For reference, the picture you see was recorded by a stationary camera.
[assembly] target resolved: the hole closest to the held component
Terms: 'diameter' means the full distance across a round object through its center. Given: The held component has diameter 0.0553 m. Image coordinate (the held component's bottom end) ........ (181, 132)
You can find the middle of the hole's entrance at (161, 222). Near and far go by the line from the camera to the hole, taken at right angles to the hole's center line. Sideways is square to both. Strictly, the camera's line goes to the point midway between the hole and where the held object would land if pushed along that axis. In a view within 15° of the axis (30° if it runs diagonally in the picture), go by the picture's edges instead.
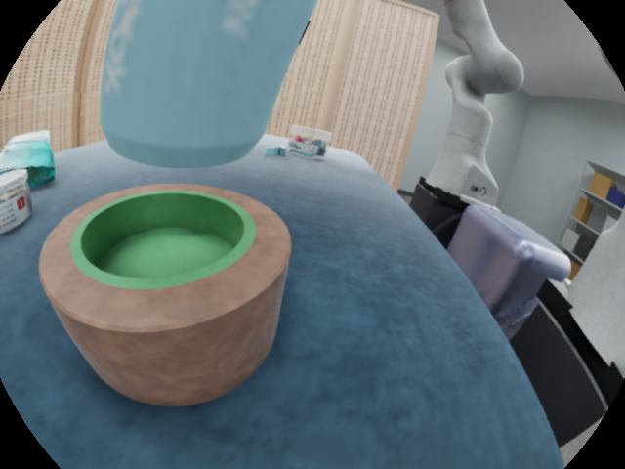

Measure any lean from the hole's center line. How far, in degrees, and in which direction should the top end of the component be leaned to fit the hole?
2° to the left

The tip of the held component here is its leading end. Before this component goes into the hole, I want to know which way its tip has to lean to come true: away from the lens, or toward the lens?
Toward the lens

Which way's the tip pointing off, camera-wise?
Away from the camera.

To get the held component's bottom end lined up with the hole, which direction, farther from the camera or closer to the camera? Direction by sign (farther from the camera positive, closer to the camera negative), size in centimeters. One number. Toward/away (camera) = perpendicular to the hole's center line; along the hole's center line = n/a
-0.4

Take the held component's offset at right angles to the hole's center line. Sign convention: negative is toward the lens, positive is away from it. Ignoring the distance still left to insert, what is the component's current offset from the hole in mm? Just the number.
4

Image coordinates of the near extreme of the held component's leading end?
(182, 170)

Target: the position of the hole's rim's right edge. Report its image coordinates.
(240, 216)

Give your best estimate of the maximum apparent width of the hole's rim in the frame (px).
165 px

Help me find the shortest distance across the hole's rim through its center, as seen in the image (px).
83 px

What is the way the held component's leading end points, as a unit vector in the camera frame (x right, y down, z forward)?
[-0.37, 0.72, 0.59]

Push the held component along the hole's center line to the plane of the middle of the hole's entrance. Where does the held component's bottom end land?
(179, 216)

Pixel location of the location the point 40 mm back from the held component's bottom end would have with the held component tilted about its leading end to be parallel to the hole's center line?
(202, 18)
